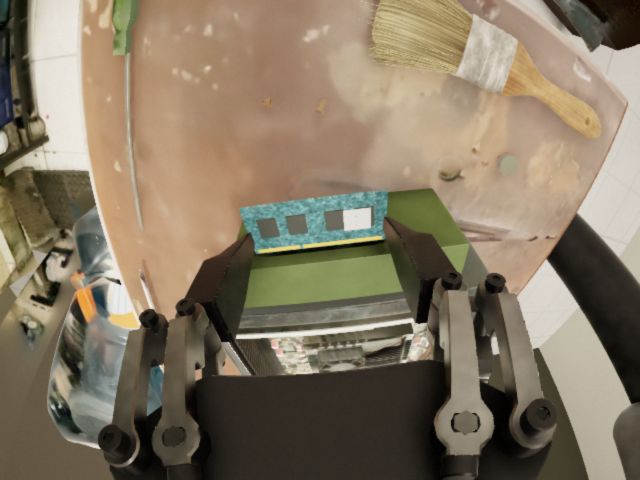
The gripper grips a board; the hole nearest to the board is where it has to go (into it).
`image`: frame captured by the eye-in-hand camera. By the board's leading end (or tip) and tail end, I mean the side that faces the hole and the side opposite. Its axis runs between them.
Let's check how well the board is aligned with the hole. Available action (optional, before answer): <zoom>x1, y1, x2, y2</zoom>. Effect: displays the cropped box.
<zoom>170, 90, 450, 370</zoom>
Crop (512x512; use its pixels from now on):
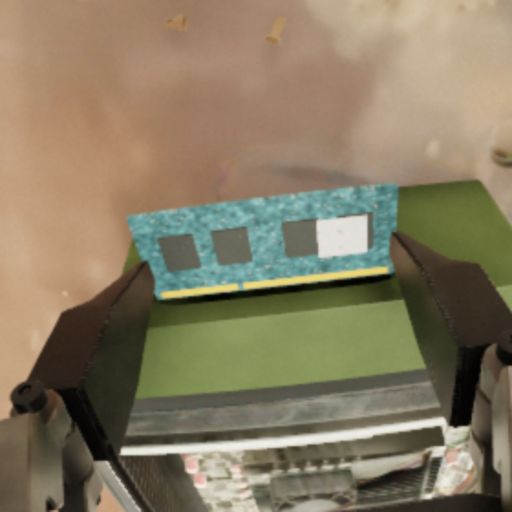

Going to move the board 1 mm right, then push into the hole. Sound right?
No. Swing the board's tail end 5.1° away from the camera, pivoting on its leading end. Then make that move, and guide it straight in.
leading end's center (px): [274, 285]
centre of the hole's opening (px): [277, 288]
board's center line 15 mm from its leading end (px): [267, 245]
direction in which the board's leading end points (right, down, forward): [0.12, 0.71, 0.69]
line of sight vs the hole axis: 49.6°
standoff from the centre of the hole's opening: 2 mm
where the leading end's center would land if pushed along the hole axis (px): [274, 290]
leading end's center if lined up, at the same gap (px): [277, 284]
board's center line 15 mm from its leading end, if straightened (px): [267, 242]
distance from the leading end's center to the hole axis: 1 mm
